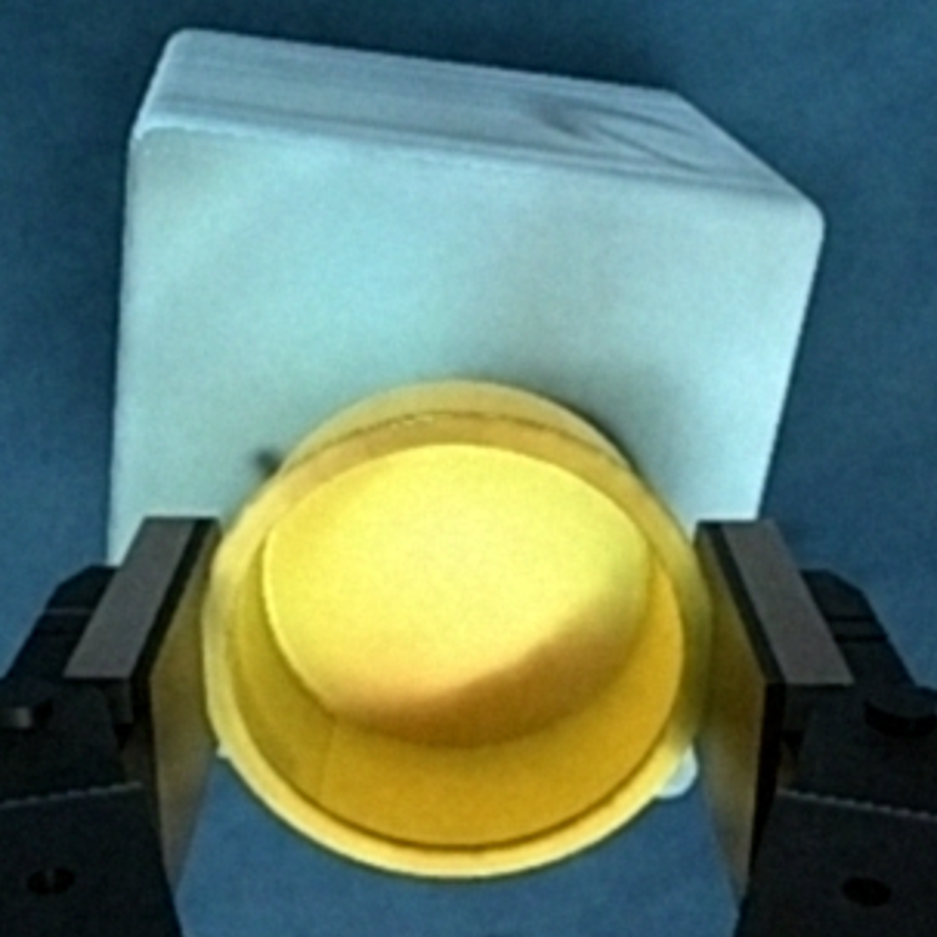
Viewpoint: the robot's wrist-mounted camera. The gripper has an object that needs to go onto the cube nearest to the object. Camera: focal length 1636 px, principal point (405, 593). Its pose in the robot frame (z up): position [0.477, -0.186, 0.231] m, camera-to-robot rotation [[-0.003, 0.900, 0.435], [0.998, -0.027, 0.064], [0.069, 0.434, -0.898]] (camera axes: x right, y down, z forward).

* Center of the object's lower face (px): (454, 575)
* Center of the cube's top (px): (443, 499)
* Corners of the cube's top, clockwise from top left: (135, 120), (836, 207), (689, 803), (95, 756)
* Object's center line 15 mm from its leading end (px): (454, 643)
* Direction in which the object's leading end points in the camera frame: [0.03, -0.43, 0.90]
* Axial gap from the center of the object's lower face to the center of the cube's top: 11.9 mm
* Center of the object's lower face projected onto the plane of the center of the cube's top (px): (444, 528)
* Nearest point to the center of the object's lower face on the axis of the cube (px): (454, 545)
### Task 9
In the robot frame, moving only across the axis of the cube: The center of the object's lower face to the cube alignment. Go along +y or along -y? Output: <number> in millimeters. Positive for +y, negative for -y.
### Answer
-0.1
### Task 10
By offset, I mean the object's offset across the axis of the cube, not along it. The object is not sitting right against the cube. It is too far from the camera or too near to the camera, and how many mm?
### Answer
Too far from the camera, by 3.3 mm.
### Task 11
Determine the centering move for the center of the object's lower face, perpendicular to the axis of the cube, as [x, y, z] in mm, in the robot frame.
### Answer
[-3.3, -0.1, 0.0]
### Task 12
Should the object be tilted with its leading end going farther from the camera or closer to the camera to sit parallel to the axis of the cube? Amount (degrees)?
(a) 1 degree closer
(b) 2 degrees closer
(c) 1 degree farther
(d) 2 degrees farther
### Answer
b
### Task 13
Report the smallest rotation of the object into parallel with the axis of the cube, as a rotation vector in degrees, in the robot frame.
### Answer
[-6, 0, 0]
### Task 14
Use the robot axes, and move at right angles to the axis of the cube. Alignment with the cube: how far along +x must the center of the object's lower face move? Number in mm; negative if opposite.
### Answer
-3.3
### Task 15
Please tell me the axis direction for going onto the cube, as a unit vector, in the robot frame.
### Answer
[0.00, 0.00, -1.00]
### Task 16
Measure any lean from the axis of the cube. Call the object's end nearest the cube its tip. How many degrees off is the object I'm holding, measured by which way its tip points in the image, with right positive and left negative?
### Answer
5°
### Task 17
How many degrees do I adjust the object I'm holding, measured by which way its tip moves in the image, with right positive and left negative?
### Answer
-5°
